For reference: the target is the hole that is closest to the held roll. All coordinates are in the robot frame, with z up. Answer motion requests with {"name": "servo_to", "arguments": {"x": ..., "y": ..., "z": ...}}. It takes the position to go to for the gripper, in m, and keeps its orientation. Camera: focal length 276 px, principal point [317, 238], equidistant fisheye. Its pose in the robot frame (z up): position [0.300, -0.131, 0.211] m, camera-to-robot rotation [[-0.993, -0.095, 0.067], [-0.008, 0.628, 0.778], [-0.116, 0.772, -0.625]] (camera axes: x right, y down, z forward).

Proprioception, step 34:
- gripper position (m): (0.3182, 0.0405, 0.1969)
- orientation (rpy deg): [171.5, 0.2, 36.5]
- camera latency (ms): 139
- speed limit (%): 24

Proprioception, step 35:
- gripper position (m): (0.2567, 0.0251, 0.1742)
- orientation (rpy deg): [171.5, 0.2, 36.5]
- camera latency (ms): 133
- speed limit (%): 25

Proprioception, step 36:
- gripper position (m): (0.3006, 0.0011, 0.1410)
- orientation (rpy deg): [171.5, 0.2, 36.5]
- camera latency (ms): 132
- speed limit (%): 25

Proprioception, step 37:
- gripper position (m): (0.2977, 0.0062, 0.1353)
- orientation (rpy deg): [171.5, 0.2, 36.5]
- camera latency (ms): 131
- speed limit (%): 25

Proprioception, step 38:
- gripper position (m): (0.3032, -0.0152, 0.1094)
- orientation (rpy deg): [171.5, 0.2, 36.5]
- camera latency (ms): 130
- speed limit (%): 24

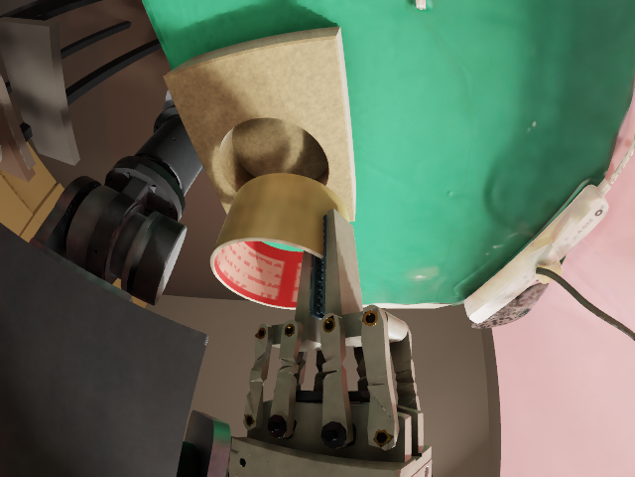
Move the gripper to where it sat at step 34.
{"name": "servo_to", "arguments": {"x": 0.3182, "y": 0.0405, "z": 0.1969}}
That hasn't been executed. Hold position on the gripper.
{"name": "servo_to", "arguments": {"x": 0.3032, "y": -0.0152, "z": 0.1094}}
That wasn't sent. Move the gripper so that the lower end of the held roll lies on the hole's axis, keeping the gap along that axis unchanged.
{"name": "servo_to", "arguments": {"x": 0.3214, "y": -0.0333, "z": 0.1094}}
